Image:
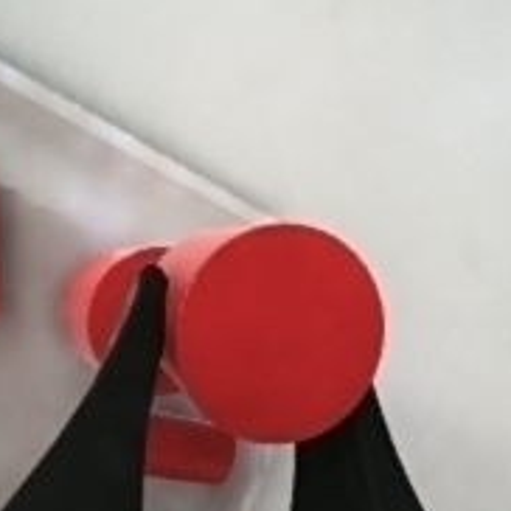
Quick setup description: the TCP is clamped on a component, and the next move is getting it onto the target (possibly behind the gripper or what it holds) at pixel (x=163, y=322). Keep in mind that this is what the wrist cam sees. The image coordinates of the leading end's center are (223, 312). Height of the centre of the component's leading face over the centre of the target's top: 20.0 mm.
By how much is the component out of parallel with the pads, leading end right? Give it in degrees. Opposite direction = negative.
1
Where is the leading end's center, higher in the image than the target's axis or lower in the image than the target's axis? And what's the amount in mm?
Higher, 6.5 mm
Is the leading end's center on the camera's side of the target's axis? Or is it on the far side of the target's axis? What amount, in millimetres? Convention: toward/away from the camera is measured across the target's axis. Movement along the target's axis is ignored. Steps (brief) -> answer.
Leading end at (223, 312), target at (163, 322)
Gap along the axis ≈ 20.0 mm
Pushed straight on, it lands at (197, 308)
Its miss has a component of 29.8 px away from the camera
Scale that way ≈ 3.12 px/mm
Offset = 29.8 / 3.12 = 9.6 mm
=> Far side, 9.6 mm
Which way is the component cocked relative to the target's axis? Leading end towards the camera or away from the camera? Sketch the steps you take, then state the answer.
If it were straight, the component would be seen about 24° from end-on
It's seen about 16° from end-on
Its tail end leans 24 - 16 = 8° towards the camera, so its leading end points away from the camera
=> Away
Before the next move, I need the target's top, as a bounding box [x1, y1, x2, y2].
[88, 246, 231, 396]
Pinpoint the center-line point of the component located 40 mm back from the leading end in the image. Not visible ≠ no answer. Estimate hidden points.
(271, 331)
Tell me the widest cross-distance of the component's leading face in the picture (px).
162 px
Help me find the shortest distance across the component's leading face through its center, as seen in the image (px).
155 px
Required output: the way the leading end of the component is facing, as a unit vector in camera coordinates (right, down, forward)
[-0.31, -0.16, 0.94]
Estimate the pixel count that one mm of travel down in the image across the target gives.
3.3
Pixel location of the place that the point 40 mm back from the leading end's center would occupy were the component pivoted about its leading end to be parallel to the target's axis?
(296, 324)
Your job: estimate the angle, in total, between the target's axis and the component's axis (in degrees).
9 degrees
